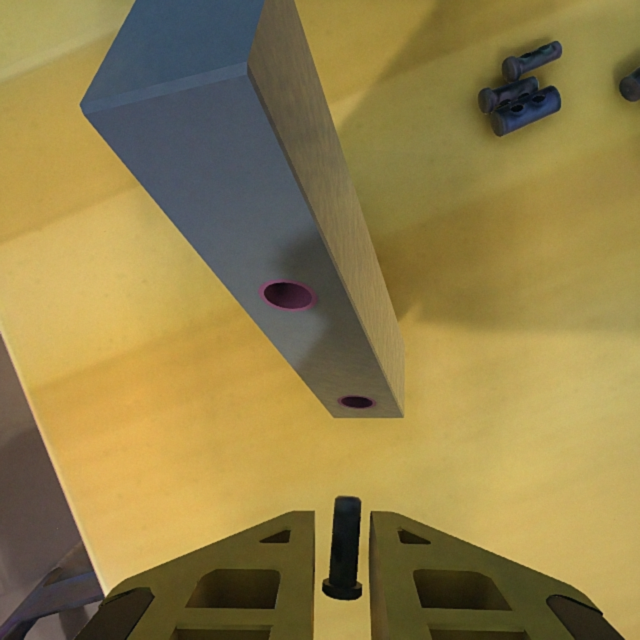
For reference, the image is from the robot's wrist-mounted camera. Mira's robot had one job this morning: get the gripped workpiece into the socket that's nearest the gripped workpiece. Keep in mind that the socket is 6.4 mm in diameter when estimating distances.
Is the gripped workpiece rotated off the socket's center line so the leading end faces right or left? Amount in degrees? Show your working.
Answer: Leading end at [348, 496]
10 mm back along its center line: [344, 553]
If it were straight, that would be at [344, 554]
The difference has a component of 0.4 px left
At about 5.51 px/mm, that's 0.4 / 5.51 = 0.1 mm
Its rear end leans asin(0.1 / 10) = 1° that way, so its leading end points right
Final answer: right, 1°
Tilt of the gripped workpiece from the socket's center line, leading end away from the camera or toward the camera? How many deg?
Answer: toward, 14°
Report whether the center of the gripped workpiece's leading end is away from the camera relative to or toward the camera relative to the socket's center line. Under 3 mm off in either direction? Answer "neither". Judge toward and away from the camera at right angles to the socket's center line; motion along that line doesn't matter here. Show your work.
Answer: Leading end at [348, 496], socket at [356, 402]
Gap along the axis ≈ 17.3 mm
Pushed straight in, it lands at [353, 409]
Its miss has a component of 7.3 px away from the camera
Scale that way ≈ 1.66 px/mm
Offset = 7.3 / 1.66 = 4.4 mm
Final answer: away
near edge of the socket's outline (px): [357, 396]
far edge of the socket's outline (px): [356, 407]
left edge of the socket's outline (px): [340, 401]
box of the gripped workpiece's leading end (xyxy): [335, 494, 361, 498]
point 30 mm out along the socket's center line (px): [346, 571]
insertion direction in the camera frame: [0.10, -0.87, 0.49]
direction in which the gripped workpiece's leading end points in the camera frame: [0.09, -0.96, 0.26]
